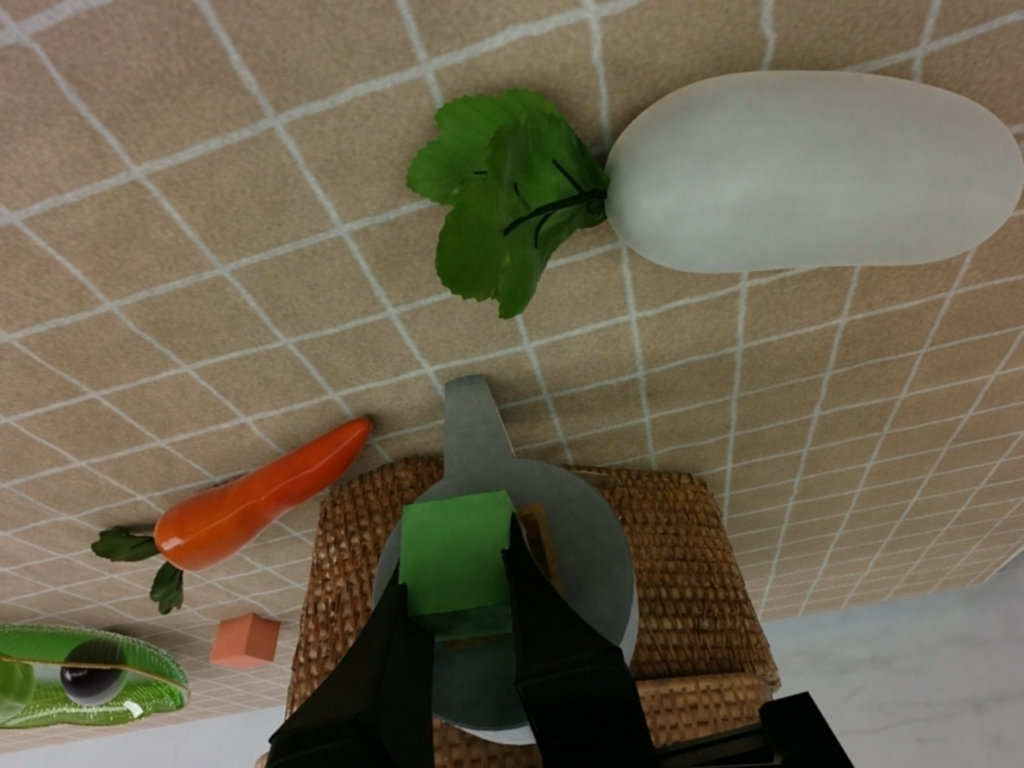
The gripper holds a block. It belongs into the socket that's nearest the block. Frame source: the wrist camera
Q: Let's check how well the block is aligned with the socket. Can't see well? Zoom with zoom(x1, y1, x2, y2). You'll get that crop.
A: zoom(360, 440, 660, 740)
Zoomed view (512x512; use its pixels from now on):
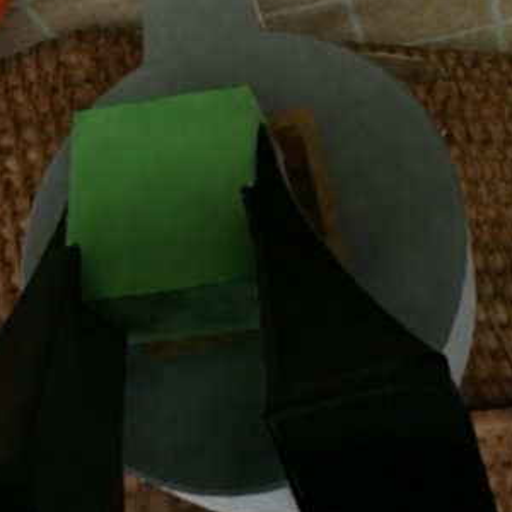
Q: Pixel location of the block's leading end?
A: (210, 245)
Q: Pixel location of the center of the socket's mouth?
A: (234, 225)
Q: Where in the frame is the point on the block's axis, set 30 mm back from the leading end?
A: (167, 194)
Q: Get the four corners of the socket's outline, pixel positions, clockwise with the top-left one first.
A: (141, 167), (299, 122), (340, 292), (160, 342)
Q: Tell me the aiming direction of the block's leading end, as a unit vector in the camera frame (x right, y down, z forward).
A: [0.21, 0.60, 0.78]
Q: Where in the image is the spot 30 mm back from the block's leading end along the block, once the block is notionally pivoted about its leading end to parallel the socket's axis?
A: (166, 189)
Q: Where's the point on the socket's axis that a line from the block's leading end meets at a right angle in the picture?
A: (232, 223)
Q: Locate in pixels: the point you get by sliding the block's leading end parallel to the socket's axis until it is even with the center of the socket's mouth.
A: (211, 247)
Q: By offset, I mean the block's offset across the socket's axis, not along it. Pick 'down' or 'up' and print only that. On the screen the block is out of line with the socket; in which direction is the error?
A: down
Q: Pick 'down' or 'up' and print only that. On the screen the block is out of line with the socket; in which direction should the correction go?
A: up
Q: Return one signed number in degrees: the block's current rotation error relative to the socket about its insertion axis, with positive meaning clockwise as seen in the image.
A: 7.4
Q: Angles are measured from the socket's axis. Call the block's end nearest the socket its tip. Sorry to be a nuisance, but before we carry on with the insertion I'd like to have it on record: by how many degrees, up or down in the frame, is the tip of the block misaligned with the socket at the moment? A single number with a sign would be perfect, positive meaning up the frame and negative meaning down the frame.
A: +1.8°
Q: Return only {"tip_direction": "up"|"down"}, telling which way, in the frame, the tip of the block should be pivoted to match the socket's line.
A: {"tip_direction": "down"}
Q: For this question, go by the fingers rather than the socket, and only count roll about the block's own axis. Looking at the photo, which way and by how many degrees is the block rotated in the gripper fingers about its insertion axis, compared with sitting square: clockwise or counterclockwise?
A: clockwise, 7.2°
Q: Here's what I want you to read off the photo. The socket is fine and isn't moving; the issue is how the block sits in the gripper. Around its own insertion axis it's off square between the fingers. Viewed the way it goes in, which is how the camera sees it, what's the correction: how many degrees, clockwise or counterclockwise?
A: 7.2 degrees counterclockwise
